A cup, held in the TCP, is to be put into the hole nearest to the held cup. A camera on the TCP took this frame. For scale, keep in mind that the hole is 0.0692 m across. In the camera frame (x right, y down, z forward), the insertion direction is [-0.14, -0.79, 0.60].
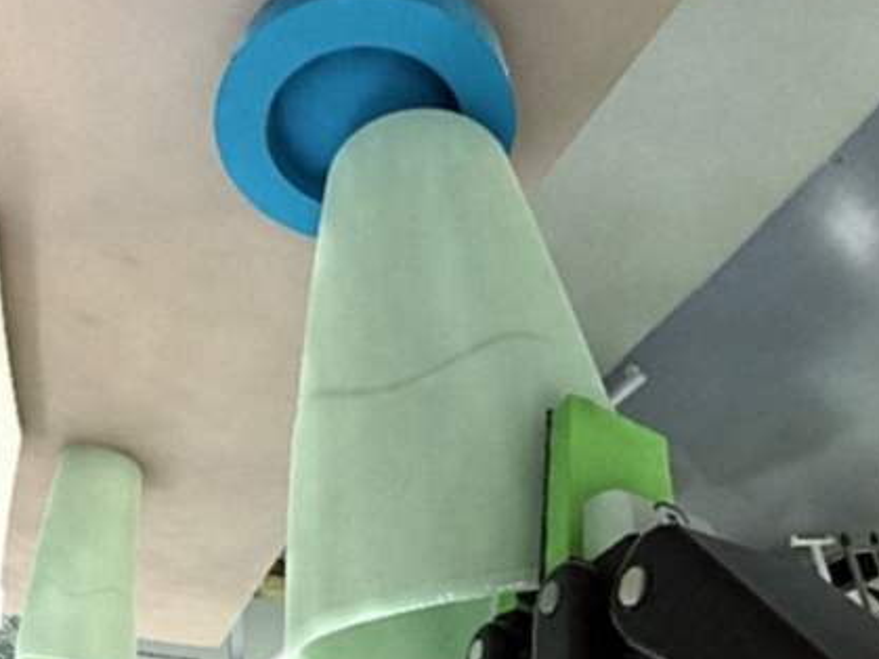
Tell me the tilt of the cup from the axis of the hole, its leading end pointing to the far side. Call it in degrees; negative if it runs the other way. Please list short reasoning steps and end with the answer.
If it were straight, the cup would be seen about 38° from end-on
It's seen about 37° from end-on
Its back end leans 38 - 37 = 1° to the near side, so its leading end points to the far side
Answer: 1

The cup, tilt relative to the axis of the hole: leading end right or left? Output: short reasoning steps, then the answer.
Leading end at [419, 184]
50 mm back along its center line: [431, 281]
If it were straight, that would be at [424, 285]
The difference has a component of 6.4 px right
At about 3.23 px/mm, that's 6.4 / 3.23 = 2.0 mm
Its back end leans asin(2.0 / 50) = 2° that way, so its leading end points left
Answer: Left

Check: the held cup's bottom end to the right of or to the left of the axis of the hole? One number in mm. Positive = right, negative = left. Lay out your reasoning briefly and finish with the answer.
Leading end at [419, 184], hole at [364, 135]
Gap along the axis ≈ 3.1 mm
Pushed straight in, it lands at [418, 179]
Its miss has a component of 55.0 px right
Scale that way ≈ 2.8 px/mm
Offset = 55.0 / 2.8 = 19.6 mm
Answer: 19.6

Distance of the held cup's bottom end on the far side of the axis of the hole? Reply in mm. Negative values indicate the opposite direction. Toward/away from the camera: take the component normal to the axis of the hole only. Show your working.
Leading end at [419, 184], hole at [364, 135]
Gap along the axis ≈ 3.1 mm
Pushed straight in, it lands at [418, 179]
Its miss has a component of 45.0 px to the far side
Scale that way ≈ 2.26 px/mm
Offset = 45.0 / 2.26 = 19.9 mm
Answer: 19.9
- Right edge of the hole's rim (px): [463, 135]
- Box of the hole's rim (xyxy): [265, 47, 463, 210]
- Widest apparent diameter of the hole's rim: 198 px
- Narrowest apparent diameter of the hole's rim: 163 px
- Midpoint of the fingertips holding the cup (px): [583, 444]
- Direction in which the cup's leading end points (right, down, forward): [-0.19, -0.77, 0.61]
